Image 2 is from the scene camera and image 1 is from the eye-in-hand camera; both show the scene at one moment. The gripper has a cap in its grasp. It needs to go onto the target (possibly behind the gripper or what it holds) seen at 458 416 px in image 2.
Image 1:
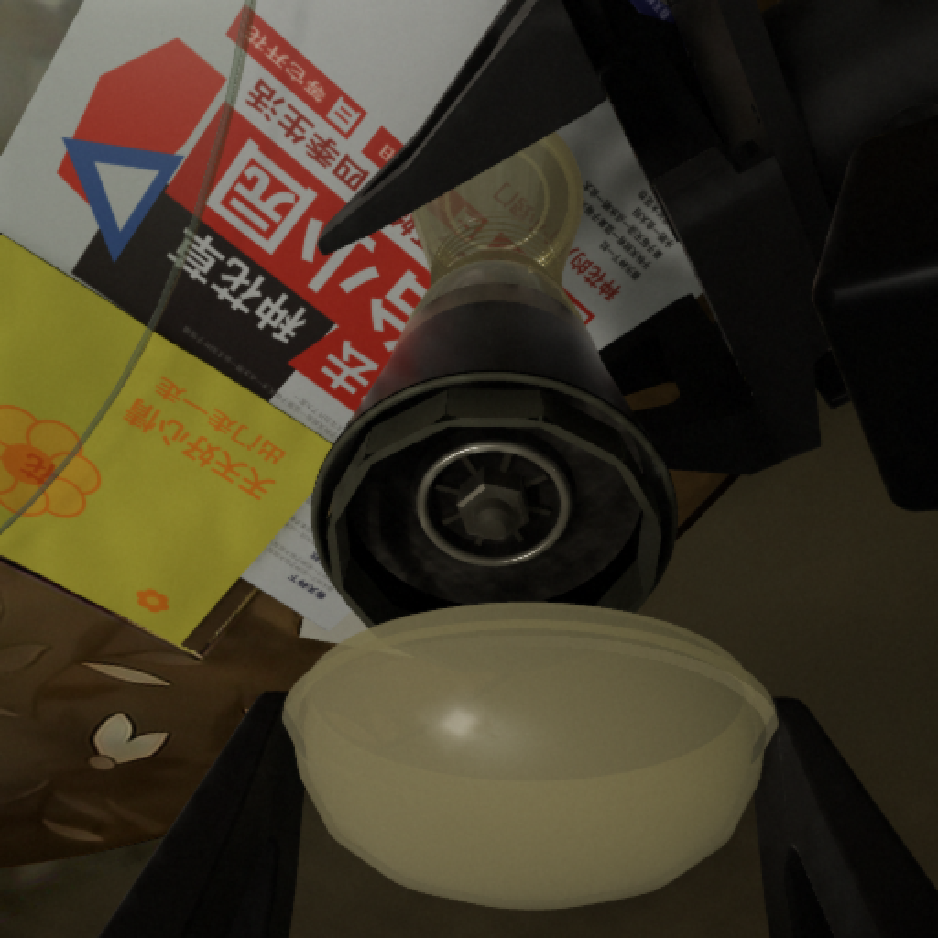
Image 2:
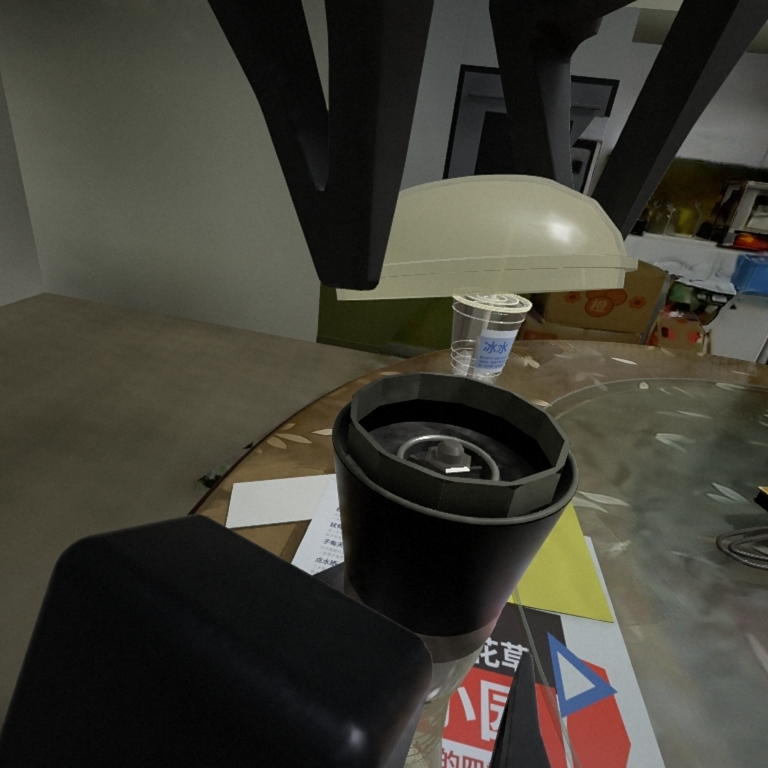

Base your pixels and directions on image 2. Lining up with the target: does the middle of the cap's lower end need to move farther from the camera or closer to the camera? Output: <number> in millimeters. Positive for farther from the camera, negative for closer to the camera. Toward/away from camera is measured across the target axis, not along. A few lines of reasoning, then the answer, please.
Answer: Image 2: leading end at [471, 294], target at [458, 416]
Image 1: leading end at [525, 711], target at [492, 559]
Let g be the gap along the axis, d the offset away from image 2's camera, and s the offset to the right in image 2
s ≈ -2.6 mm
In image 2 it looks 24.6 mm out along the axis: 0.89 g + 0.46 d + 0.01 s = 24.6
In image 1 it looks 4.3 mm across the axis (right is positive): -0.7 d - 0.71 s = 4.3
Solving: g = 29.5 mm, d = -3.5 mm
So: +3.5
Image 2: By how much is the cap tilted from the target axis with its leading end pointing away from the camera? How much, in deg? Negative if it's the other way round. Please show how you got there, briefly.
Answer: If it were straight, the cap would be seen about 78° from end-on
It's seen about 90° from end-on
Its tail end leans 90 - 78 = 12° farther from the camera, so its leading end points closer to the camera
So: -12
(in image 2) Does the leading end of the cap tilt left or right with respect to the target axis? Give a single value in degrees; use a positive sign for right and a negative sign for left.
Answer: +12
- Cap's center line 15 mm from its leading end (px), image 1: [526, 840]
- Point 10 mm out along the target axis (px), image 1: [491, 604]
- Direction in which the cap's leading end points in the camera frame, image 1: [0.03, -0.78, 0.62]
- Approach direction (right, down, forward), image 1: [0.03, -0.56, 0.83]
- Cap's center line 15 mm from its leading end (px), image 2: [471, 216]
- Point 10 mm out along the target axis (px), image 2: [466, 378]
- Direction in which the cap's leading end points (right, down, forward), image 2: [0.04, 0.98, 0.18]
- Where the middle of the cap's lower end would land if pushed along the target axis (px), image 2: [445, 421]
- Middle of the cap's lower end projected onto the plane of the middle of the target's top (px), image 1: [520, 556]
